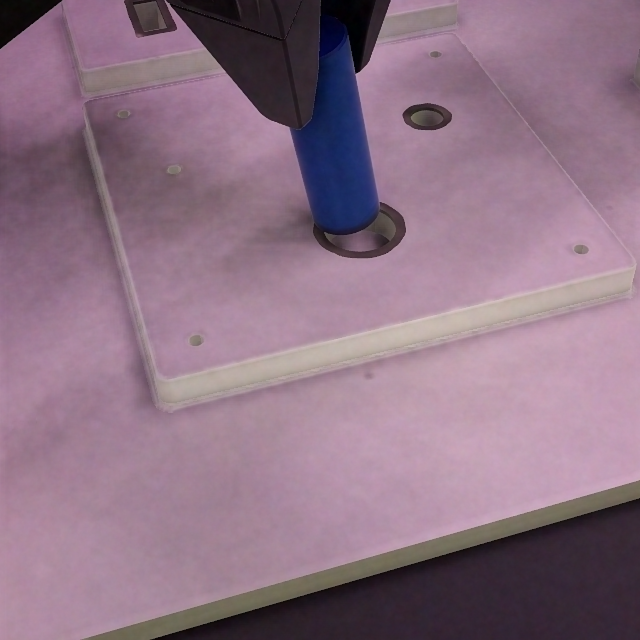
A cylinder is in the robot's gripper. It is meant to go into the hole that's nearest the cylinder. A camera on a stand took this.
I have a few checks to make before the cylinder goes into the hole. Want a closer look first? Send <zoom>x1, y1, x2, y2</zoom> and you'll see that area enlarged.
<zoom>260, 10, 580, 330</zoom>
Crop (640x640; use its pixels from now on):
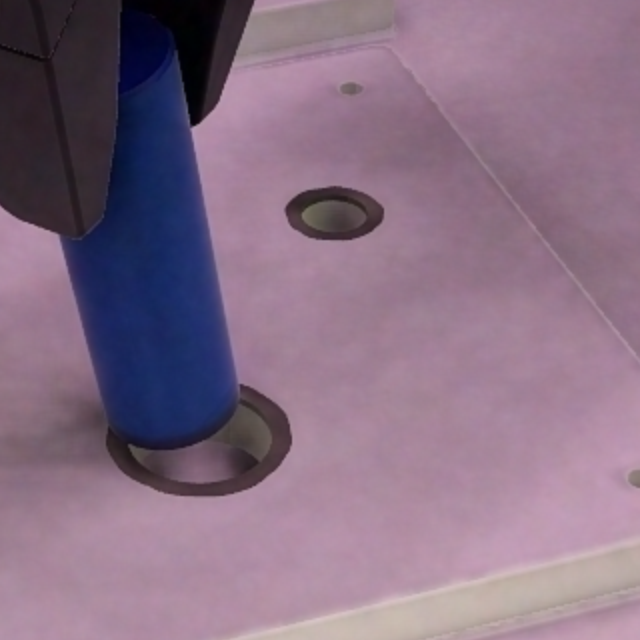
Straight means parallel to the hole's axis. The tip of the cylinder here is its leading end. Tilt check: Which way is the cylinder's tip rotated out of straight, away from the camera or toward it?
The tip is rotated 6° away from the camera.
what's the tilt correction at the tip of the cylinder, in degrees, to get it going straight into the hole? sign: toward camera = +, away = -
+6°
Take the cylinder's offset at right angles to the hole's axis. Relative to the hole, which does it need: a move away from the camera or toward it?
toward
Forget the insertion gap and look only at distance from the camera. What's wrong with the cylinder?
Too far from the camera.
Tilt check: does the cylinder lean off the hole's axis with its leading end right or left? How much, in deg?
9° right
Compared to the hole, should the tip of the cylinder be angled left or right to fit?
Left.
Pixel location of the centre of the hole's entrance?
(199, 435)
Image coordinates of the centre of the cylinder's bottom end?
(172, 403)
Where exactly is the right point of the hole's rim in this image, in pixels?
(272, 434)
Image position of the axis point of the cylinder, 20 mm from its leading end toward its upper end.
(143, 276)
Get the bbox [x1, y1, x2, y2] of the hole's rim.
[128, 389, 271, 483]
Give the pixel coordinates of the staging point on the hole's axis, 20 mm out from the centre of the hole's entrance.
(199, 297)
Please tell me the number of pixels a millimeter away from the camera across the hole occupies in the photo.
5.4
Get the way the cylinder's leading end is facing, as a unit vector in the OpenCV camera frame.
[0.18, 0.62, 0.76]
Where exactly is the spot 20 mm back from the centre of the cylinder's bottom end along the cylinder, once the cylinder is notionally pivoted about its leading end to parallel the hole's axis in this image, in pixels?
(170, 262)
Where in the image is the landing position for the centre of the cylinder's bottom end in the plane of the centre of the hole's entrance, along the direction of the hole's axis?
(172, 423)
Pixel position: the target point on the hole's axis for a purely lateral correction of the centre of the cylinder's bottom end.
(199, 414)
